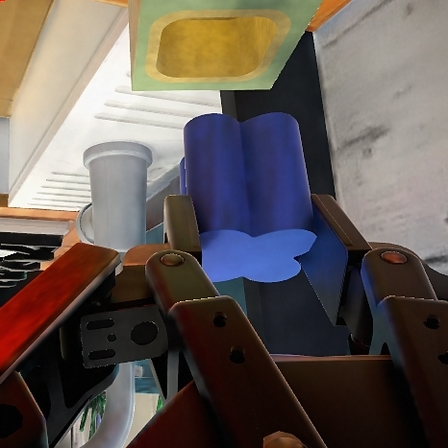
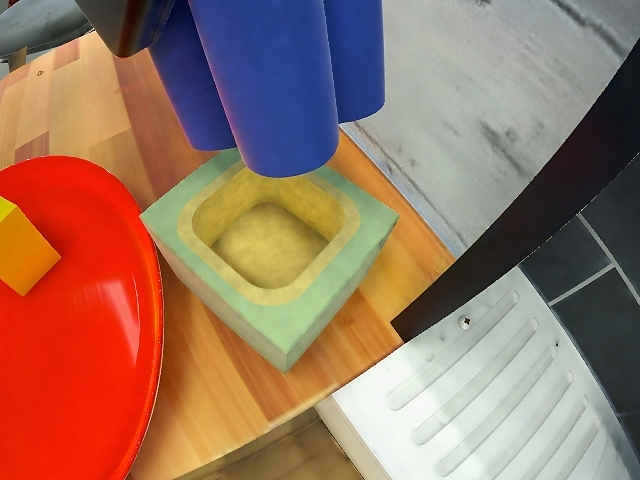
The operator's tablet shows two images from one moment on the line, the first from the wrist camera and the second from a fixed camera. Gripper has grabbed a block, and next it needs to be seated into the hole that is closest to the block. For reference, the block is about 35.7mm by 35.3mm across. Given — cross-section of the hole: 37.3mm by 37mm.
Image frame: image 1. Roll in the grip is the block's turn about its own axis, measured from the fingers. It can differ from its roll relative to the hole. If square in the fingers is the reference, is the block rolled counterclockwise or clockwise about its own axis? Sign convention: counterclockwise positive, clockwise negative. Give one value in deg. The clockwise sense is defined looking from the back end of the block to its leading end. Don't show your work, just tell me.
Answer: -1

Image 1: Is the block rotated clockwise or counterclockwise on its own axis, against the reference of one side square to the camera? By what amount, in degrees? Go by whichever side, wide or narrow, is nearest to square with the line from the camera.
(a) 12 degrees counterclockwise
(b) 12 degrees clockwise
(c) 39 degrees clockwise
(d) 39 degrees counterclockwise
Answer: b

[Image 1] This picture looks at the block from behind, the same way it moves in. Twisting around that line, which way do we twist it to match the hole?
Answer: Clockwise.

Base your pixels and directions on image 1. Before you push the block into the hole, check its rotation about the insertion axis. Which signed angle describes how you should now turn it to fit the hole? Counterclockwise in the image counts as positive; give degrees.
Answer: -3°

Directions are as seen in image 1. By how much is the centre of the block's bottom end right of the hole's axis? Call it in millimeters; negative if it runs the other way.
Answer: 5

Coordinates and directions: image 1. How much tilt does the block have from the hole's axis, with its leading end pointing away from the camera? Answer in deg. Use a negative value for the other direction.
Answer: 15

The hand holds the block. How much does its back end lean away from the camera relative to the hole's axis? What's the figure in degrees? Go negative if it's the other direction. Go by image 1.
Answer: -15

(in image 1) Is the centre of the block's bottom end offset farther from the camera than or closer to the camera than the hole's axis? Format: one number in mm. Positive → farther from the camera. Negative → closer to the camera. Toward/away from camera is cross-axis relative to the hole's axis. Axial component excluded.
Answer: 2

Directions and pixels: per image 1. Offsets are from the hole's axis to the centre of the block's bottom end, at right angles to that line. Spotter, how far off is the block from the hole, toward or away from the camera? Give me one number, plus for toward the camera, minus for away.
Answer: -2 mm
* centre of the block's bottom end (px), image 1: (235, 148)
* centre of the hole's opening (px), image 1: (213, 50)
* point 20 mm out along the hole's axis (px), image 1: (217, 104)
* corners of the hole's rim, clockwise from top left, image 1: (164, 17), (284, 16), (253, 76), (153, 77)
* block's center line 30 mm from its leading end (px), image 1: (244, 229)
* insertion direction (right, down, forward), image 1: [-0.04, -0.97, 0.23]
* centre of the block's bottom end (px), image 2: (284, 113)
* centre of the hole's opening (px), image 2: (268, 216)
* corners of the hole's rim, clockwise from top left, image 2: (179, 221), (265, 151), (356, 213), (273, 303)
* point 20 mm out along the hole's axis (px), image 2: (266, 170)
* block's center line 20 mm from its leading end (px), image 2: (264, 25)
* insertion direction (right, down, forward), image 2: [-0.11, 0.50, 0.86]
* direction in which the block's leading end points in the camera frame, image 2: [0.13, 0.59, 0.79]
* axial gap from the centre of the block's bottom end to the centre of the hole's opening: 35 mm
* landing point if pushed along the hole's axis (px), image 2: (281, 207)
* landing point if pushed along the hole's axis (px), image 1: (227, 51)

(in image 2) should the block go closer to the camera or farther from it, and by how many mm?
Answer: closer to the camera, 3 mm

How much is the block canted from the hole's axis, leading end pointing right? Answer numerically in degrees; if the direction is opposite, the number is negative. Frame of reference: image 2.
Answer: 13

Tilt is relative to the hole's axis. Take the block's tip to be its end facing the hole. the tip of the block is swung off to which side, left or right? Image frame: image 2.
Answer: right
